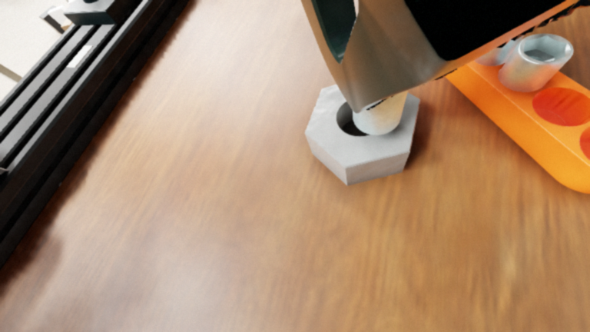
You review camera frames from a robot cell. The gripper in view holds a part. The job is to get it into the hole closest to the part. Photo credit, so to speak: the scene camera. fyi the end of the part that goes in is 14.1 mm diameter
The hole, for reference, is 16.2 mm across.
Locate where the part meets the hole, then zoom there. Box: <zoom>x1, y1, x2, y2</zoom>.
<zoom>320, 50, 480, 210</zoom>
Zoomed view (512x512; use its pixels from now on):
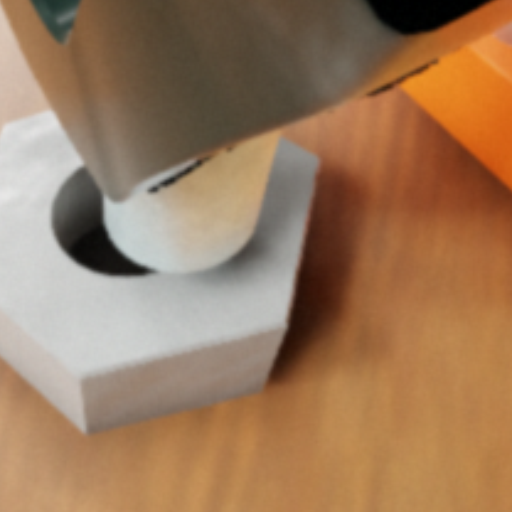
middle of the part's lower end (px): (178, 213)
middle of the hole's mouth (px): (129, 211)
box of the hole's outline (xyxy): [50, 150, 211, 276]
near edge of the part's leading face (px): (176, 275)
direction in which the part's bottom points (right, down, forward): [0.22, 0.41, 0.89]
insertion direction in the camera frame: [0.24, 0.42, 0.87]
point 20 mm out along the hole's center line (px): (130, 61)
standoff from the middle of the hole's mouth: 5 mm
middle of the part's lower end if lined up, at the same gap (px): (129, 182)
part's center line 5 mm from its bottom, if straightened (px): (181, 179)
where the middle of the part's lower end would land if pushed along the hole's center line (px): (175, 241)
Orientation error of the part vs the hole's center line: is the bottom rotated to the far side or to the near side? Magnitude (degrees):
far side, 0.9°
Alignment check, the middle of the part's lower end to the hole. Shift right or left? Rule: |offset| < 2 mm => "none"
left
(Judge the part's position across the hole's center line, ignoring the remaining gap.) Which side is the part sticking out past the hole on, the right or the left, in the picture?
right
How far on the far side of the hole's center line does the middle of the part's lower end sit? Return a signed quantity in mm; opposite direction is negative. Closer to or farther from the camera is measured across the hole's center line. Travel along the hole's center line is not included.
-4
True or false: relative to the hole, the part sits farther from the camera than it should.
False
